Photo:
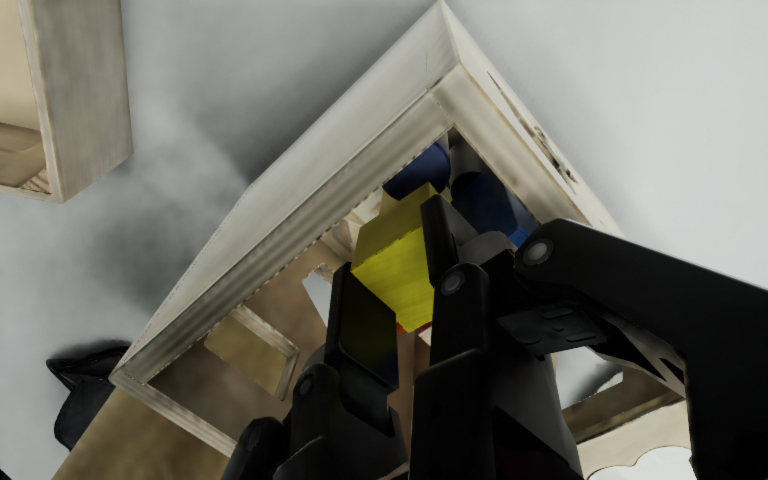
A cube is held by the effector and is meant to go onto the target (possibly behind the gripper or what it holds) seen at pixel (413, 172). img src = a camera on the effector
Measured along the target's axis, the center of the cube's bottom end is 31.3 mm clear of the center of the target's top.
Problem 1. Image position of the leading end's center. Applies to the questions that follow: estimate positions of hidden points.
(418, 235)

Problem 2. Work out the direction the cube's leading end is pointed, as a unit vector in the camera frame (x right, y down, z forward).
[0.06, -0.49, 0.87]

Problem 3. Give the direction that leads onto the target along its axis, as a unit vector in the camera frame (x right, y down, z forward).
[0.08, -0.52, 0.85]

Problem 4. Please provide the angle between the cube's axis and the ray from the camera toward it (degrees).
29°

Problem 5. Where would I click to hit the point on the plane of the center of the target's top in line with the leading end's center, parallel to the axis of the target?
(419, 195)

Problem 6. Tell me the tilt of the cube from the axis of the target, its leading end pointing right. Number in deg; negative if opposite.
-1

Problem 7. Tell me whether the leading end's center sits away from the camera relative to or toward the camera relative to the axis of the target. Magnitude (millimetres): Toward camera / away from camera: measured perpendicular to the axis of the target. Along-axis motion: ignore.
away, 10.1 mm

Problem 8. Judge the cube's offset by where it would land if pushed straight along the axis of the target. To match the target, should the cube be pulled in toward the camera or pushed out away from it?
Pulled in
